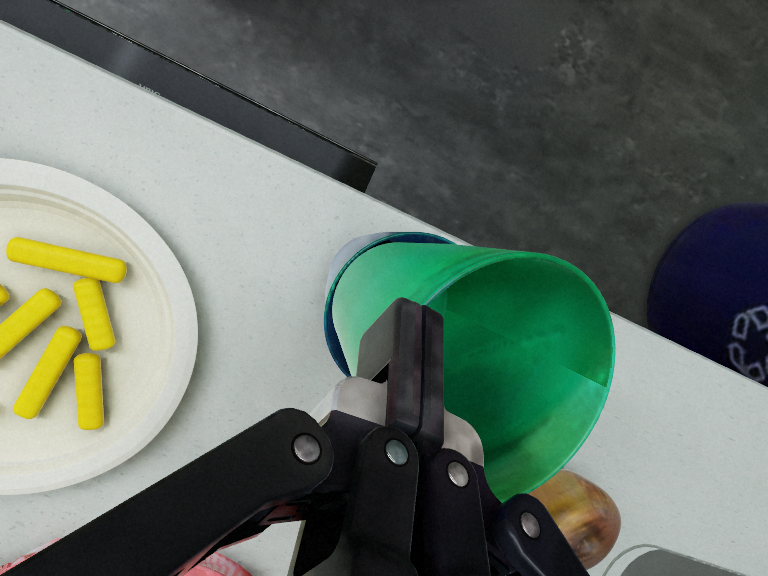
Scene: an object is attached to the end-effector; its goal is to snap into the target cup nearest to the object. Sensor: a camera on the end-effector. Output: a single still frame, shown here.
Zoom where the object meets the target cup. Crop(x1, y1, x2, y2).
crop(220, 130, 580, 490)
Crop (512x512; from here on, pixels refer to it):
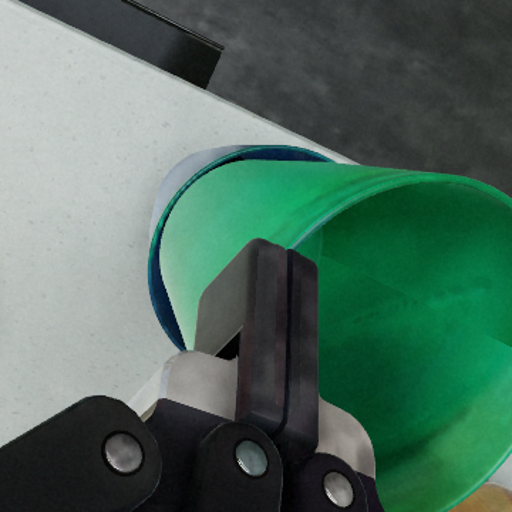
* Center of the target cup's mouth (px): (270, 267)
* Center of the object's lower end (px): (244, 247)
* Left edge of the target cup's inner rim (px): (152, 275)
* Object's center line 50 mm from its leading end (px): (328, 308)
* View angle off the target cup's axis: 23°
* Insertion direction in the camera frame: [-0.23, -0.24, 0.94]
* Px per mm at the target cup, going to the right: 3.0
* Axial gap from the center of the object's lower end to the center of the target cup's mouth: 22 mm
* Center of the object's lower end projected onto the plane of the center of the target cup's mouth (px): (227, 228)
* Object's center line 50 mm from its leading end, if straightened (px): (296, 304)

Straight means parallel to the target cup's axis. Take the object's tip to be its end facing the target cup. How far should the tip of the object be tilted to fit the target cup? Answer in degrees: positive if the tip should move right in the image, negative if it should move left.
+9°

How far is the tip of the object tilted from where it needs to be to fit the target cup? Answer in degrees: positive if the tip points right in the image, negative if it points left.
-9°

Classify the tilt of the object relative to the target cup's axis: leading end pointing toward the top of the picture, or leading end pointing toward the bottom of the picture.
Up

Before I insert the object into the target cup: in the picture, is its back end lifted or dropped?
Dropped

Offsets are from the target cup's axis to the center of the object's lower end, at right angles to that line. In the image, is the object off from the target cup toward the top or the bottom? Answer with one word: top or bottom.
top
